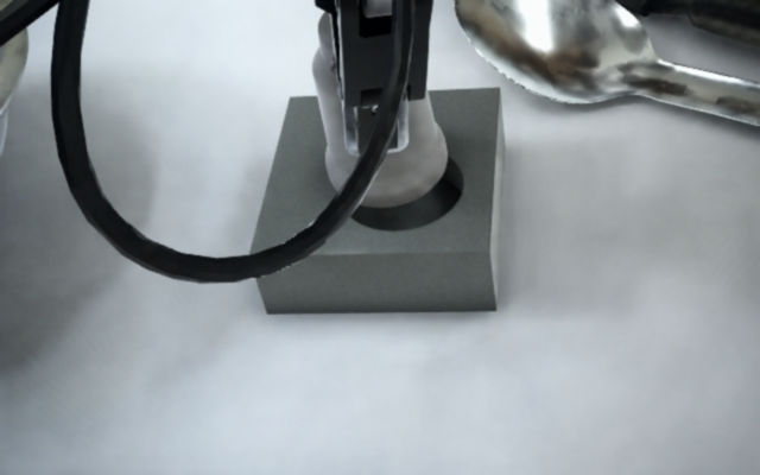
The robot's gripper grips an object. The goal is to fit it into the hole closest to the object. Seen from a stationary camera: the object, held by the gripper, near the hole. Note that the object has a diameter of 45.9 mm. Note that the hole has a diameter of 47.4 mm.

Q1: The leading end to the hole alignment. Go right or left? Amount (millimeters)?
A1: Right, 3.4 mm

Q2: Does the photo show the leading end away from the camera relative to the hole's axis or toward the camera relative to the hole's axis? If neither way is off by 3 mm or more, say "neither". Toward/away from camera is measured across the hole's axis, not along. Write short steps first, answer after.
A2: Leading end at [387, 163], hole at [401, 187]
Gap along the axis ≈ 5.3 mm
Pushed straight in, it lands at [389, 173]
Its miss has a component of 15.0 px away from the camera
Scale that way ≈ 1.75 px/mm
Offset = 15.0 / 1.75 = 8.6 mm
Answer: Away

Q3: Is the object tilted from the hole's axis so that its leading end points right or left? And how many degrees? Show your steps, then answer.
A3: Leading end at [387, 163]
10 mm back along its center line: [383, 145]
If it were straight, that would be at [384, 143]
The difference has a component of 0.8 px left
At about 2.68 px/mm, that's 0.8 / 2.68 = 0.3 mm
Its upper end leans asin(0.3 / 10) = 2° that way, so its leading end points right
Answer: Right, 2°

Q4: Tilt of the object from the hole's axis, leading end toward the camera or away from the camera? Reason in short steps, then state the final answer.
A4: If it were straight, the object would be seen about 49° from end-on
It's seen about 44° from end-on
Its upper end leans 49 - 44 = 5° toward the camera, so its leading end points away from the camera
Answer: Away
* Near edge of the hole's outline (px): [409, 229]
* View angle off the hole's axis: 48°
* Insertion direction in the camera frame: [0.14, 0.70, 0.70]
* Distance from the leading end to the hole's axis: 9.2 mm
